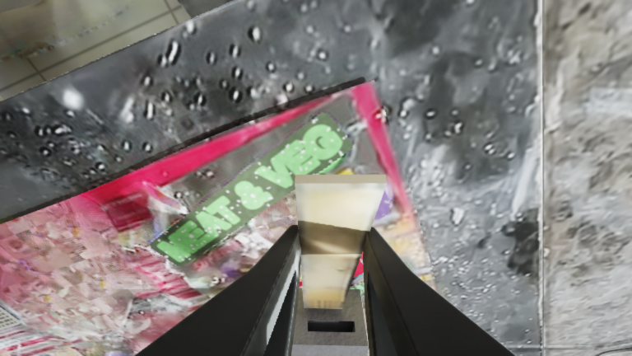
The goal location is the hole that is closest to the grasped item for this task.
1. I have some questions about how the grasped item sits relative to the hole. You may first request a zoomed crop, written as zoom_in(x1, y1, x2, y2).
zoom_in(200, 150, 400, 350)
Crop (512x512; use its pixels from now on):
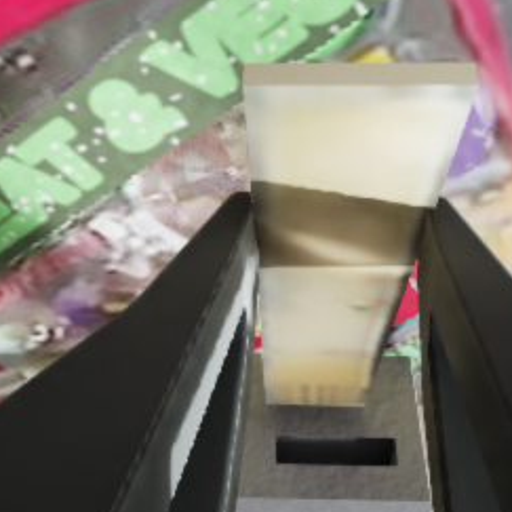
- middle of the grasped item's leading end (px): (315, 398)
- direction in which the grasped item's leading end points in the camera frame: [-0.01, 0.56, 0.83]

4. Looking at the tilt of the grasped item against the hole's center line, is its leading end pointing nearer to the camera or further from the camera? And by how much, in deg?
further, 25 degrees

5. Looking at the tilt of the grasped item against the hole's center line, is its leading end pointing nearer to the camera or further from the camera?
further
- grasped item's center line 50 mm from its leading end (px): (322, 329)
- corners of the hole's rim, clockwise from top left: (276, 435), (394, 438), (398, 466), (275, 463)
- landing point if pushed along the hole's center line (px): (314, 403)
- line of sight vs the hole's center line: 35 degrees

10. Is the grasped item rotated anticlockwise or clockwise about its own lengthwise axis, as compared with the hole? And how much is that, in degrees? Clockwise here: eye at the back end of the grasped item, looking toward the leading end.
clockwise, 1 degree
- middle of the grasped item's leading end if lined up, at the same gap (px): (336, 445)
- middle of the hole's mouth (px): (336, 450)
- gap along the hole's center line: 2 mm

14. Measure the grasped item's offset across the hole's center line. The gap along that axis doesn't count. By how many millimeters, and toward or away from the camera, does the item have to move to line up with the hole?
11 mm toward the camera.

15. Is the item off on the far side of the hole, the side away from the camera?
Yes

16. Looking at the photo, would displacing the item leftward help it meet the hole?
No

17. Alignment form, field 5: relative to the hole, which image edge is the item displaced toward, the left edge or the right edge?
Left edge
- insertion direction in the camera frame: [-0.04, 0.85, 0.52]
